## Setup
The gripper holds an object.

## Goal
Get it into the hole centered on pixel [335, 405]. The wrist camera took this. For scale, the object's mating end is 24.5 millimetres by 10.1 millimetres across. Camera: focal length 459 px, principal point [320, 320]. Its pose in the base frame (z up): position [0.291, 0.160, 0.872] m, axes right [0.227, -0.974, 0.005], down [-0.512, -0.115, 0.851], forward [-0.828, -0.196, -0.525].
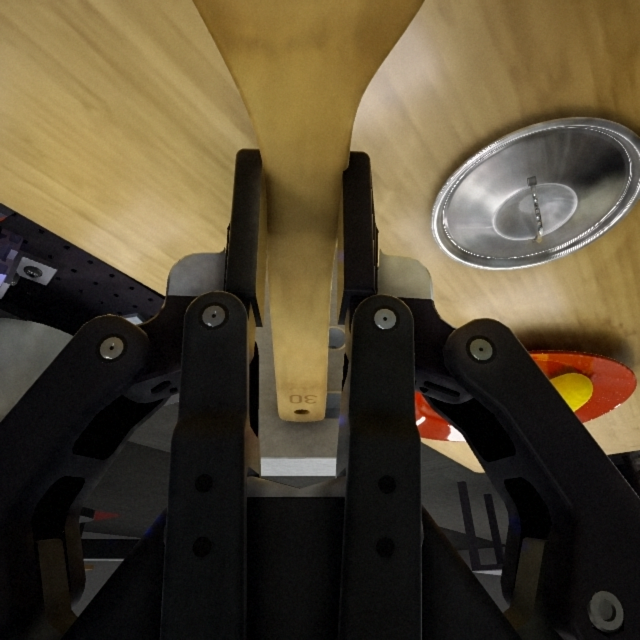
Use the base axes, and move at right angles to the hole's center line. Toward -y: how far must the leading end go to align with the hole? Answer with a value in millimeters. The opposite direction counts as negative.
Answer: 18
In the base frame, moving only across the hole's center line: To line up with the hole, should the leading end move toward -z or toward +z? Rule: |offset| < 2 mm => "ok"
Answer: -z
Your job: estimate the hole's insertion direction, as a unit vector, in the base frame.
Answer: [-0.98, -0.20, 0.00]
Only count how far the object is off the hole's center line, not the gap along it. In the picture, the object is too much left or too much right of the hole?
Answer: Too much left
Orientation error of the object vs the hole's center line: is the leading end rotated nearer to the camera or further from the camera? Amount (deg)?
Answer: 1° nearer
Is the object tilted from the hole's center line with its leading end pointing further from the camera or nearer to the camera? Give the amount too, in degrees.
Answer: 1° nearer
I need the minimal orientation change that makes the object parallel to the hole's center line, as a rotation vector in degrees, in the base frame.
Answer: [0, -1, 0]
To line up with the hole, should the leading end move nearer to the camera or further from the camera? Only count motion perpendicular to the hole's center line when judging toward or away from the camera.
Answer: further
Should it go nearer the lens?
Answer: No
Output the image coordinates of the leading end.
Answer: [302, 414]
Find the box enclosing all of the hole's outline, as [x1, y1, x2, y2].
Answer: [308, 393, 362, 418]
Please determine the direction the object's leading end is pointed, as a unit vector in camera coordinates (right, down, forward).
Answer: [-0.03, 0.54, 0.84]
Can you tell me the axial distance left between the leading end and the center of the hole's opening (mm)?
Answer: 1
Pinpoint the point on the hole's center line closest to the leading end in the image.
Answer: [335, 405]
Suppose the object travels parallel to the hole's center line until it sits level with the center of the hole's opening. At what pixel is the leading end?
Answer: [302, 415]
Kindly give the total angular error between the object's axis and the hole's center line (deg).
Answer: 1
